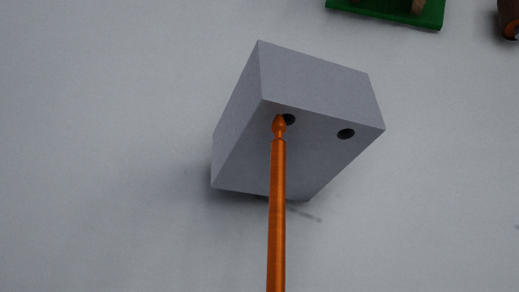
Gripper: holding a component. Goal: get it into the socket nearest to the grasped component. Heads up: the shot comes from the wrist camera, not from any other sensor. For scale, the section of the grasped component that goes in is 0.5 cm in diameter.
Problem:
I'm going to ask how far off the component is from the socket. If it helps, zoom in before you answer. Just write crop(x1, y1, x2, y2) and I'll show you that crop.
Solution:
crop(230, 90, 360, 220)
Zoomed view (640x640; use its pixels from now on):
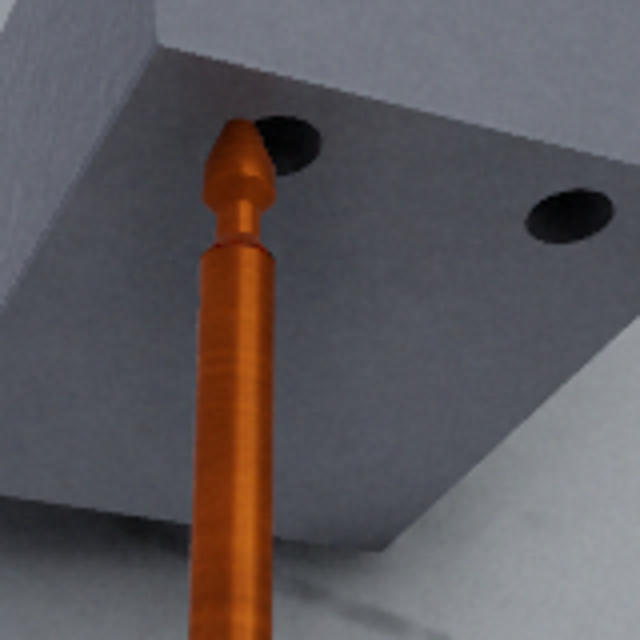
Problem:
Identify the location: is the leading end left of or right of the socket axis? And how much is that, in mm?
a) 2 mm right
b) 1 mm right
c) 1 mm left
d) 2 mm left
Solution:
d
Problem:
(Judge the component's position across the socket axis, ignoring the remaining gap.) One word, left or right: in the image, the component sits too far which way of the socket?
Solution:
left
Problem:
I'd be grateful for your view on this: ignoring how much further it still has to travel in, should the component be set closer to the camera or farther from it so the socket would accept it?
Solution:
farther
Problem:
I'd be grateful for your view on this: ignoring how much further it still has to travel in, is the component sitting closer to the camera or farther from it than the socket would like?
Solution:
closer
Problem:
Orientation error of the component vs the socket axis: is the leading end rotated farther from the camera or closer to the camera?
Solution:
closer
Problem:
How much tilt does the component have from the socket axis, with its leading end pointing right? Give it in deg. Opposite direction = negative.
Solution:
+6
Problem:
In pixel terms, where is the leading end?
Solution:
(239, 124)
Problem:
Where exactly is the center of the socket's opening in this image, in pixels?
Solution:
(274, 147)
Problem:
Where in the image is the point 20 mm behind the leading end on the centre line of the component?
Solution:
(235, 374)
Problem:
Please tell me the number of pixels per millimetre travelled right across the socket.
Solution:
13.8
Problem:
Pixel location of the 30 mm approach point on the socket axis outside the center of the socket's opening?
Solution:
(319, 515)
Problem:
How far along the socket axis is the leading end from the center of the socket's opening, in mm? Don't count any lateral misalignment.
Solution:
1 mm
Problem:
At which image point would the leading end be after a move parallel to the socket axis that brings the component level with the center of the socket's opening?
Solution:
(238, 110)
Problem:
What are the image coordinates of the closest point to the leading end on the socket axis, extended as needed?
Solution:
(276, 161)
